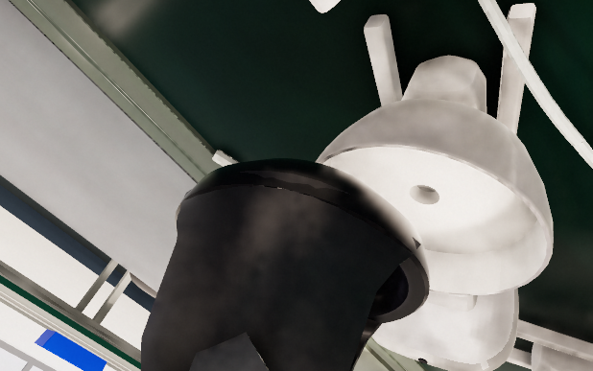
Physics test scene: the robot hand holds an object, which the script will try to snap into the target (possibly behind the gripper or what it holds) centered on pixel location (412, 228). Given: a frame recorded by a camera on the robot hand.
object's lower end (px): [309, 218]
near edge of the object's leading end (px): [320, 160]
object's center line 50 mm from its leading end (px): [265, 357]
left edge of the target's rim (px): [307, 187]
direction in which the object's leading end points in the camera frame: [0.29, -0.76, 0.58]
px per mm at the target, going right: 2.7
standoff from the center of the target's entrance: 17 mm
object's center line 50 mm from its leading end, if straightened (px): [246, 350]
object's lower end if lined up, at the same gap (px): [401, 266]

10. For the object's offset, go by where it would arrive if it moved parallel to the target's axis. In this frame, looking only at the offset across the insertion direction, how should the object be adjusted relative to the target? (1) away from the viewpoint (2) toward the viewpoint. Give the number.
1

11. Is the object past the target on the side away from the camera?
No

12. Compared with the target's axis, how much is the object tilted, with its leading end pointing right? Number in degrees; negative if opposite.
-7

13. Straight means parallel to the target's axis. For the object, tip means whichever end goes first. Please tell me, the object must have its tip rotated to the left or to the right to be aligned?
To the right.
